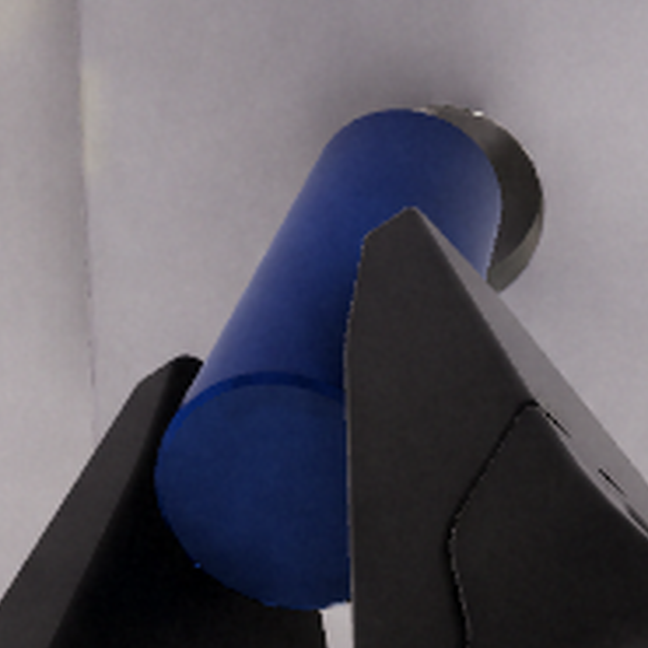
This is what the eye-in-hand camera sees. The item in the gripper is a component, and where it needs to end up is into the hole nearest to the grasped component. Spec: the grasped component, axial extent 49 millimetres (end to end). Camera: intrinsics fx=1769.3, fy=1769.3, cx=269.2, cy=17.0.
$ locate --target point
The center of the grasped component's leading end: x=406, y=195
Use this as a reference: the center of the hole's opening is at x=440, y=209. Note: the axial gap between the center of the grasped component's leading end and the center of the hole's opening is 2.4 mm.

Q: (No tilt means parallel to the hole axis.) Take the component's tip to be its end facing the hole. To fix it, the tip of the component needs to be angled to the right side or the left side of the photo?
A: It needs to be angled to the left side.
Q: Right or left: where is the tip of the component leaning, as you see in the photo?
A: right
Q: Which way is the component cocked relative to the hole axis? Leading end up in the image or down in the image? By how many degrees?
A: 12° up
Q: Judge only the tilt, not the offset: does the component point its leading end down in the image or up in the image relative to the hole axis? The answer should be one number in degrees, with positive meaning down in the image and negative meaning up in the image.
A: -12
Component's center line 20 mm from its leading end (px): x=367, y=292
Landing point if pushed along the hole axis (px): x=408, y=191
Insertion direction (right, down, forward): [0.14, -0.06, 0.99]
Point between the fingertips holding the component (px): x=313, y=353
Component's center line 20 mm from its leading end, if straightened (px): x=389, y=238
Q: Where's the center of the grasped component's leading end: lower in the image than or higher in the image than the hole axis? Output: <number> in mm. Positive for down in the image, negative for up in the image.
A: -1.5
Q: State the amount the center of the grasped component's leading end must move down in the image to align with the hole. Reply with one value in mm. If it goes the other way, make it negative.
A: 1.5
